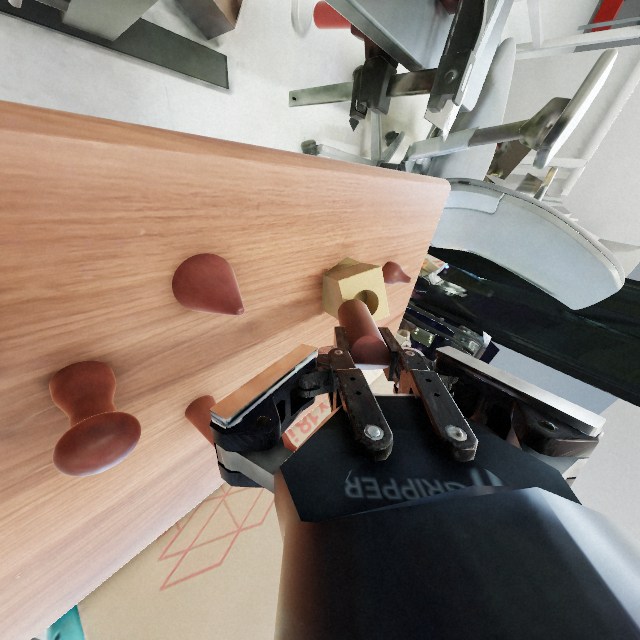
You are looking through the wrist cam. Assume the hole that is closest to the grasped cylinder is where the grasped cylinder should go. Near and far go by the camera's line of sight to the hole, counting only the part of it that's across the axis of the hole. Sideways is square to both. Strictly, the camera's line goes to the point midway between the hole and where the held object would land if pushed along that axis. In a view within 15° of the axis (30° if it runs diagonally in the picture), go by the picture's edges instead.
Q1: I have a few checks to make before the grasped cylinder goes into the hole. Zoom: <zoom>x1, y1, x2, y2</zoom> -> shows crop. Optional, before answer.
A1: <zoom>270, 210, 470, 410</zoom>
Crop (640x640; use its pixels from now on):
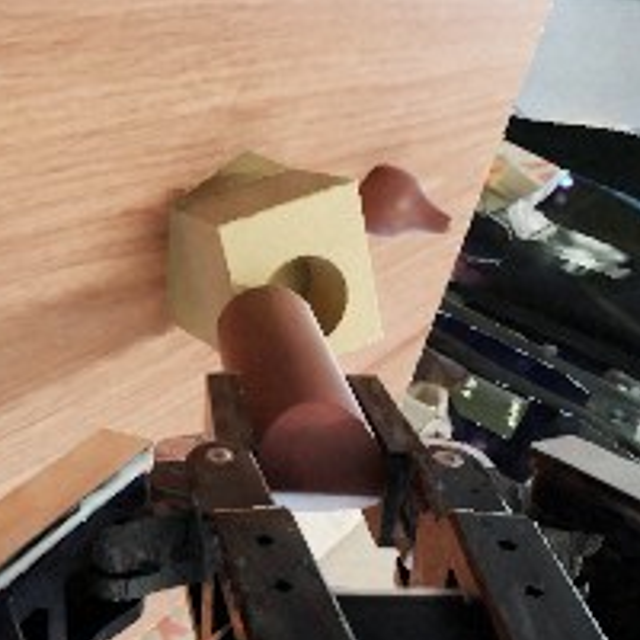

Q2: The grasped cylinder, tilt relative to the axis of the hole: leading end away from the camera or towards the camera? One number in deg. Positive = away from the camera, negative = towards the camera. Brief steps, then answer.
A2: Leading end at [264, 330]
50 mm back along its center line: [295, 423]
If it were straight, that would be at [358, 394]
The difference has a component of 30.5 px towards the camera
At about 3.87 px/mm, that's 30.5 / 3.87 = 7.9 mm
Its back end leans asin(7.9 / 50) = 9° that way, so its leading end points away from the camera
Answer: 9

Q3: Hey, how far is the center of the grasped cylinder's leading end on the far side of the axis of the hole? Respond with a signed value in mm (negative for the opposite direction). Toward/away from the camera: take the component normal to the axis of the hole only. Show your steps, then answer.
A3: Leading end at [264, 330], hole at [304, 302]
Gap along the axis ≈ 7.0 mm
Pushed straight in, it lands at [255, 323]
Its miss has a component of 30.8 px towards the camera
Scale that way ≈ 3.06 px/mm
Offset = 30.8 / 3.06 = 10.1 mm
Answer: -10.1

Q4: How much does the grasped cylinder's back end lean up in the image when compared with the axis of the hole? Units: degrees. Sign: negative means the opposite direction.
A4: -14

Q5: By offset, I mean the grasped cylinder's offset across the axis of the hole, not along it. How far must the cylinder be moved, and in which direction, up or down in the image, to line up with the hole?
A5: 12.5 mm up

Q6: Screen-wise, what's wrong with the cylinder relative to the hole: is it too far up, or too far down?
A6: It's too far down on the screen.

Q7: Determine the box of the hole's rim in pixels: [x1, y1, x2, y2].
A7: [259, 254, 347, 348]

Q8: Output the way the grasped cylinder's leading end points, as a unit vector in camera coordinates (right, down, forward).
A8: [0.00, -0.43, 0.90]

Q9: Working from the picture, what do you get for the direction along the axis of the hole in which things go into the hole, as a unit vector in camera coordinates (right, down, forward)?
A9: [-0.27, -0.30, 0.91]
